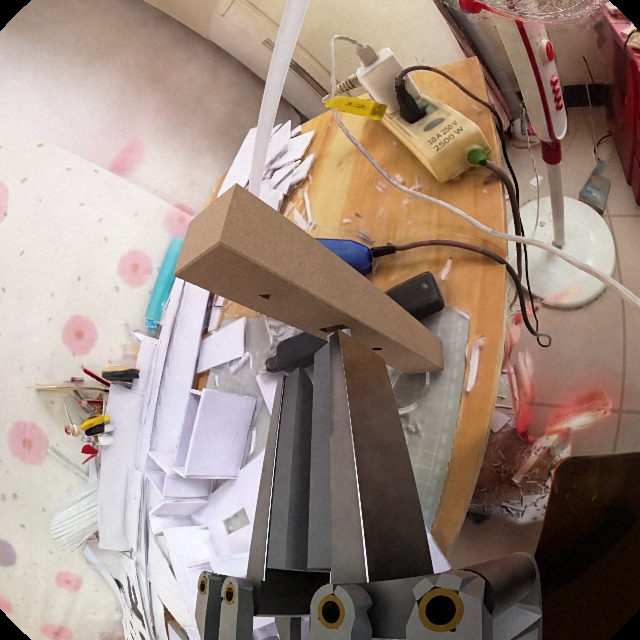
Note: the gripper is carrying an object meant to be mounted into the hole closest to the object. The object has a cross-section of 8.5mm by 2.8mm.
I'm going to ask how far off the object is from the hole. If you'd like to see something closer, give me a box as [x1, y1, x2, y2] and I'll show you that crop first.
[290, 270, 390, 370]
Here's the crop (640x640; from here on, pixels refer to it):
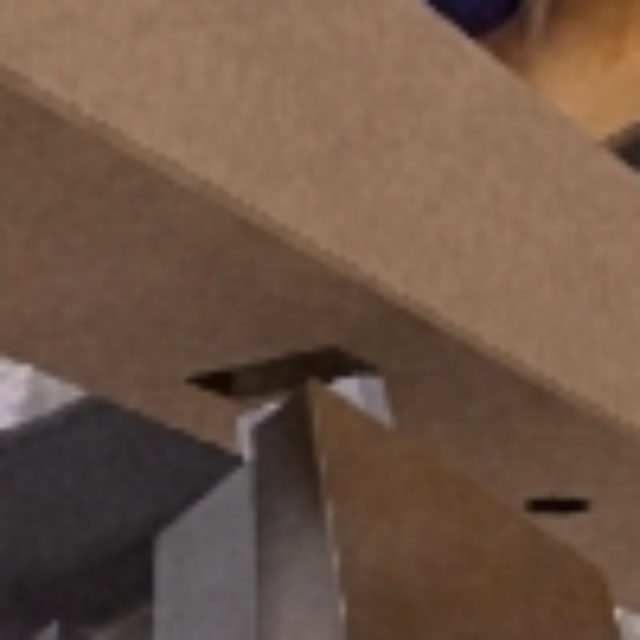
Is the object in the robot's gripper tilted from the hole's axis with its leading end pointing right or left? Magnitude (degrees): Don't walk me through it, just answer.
14 deg left
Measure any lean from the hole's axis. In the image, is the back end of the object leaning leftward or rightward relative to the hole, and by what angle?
Rightward, 14°
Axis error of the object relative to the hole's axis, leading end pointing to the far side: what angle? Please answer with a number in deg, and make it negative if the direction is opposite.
-6
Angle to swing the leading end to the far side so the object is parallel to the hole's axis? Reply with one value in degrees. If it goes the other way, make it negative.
6
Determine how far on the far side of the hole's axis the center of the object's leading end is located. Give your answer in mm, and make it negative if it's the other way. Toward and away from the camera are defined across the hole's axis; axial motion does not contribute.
-0.9
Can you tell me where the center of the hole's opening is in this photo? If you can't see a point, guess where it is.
(280, 375)
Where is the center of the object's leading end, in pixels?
(307, 396)
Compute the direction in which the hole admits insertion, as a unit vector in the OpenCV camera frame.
[0.05, -0.94, 0.35]
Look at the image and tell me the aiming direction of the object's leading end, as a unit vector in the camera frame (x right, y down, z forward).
[-0.20, -0.95, 0.25]
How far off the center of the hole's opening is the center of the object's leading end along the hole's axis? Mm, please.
1.5 mm
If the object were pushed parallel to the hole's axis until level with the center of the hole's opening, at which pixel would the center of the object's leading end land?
(308, 370)
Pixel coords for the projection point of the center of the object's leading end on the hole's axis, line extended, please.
(279, 400)
